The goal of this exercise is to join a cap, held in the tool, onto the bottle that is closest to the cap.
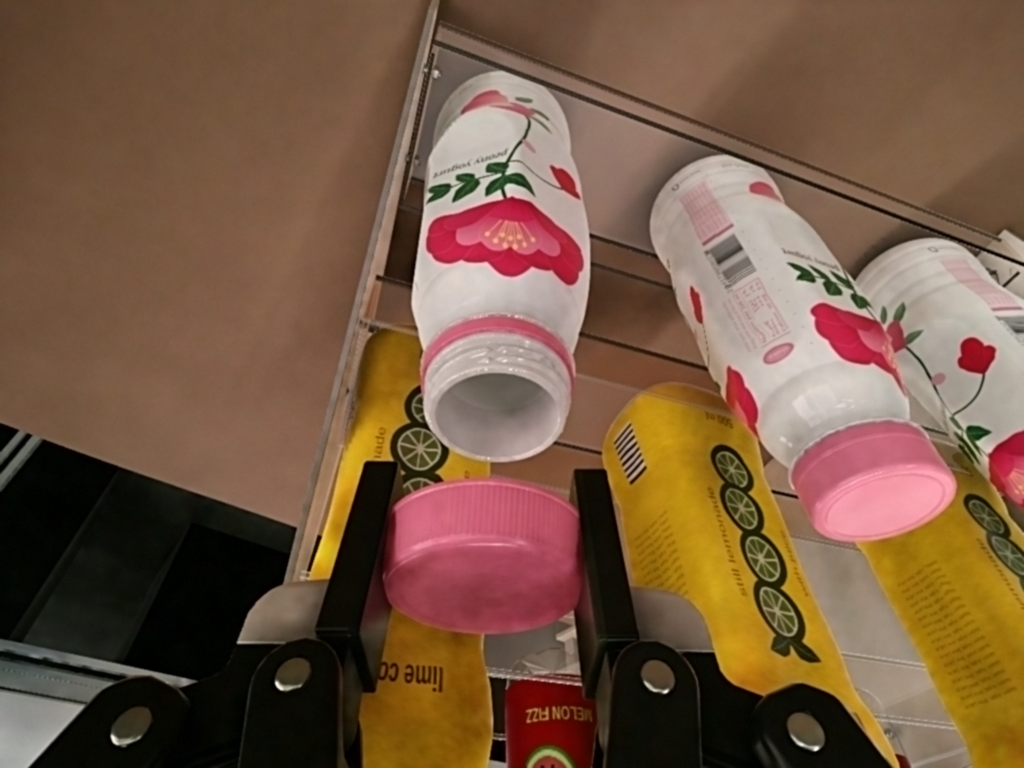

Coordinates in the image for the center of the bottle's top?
(497, 419)
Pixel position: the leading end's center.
(485, 537)
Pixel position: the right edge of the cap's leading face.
(586, 540)
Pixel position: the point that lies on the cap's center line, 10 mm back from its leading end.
(484, 584)
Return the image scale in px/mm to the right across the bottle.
4.0
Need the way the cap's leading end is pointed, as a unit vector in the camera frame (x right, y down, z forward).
[0.00, -0.70, 0.72]
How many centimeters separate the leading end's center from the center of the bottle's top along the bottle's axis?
3.38 cm
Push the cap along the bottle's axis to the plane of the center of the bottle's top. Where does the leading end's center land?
(489, 417)
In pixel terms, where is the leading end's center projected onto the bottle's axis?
(494, 539)
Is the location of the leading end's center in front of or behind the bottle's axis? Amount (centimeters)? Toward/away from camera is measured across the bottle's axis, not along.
0.06 cm in front
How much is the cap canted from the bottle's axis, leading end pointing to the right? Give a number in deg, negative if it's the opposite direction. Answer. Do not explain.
0
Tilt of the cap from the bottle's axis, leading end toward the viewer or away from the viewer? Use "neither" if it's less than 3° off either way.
neither
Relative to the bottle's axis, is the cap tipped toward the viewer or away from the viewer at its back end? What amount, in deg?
1° away
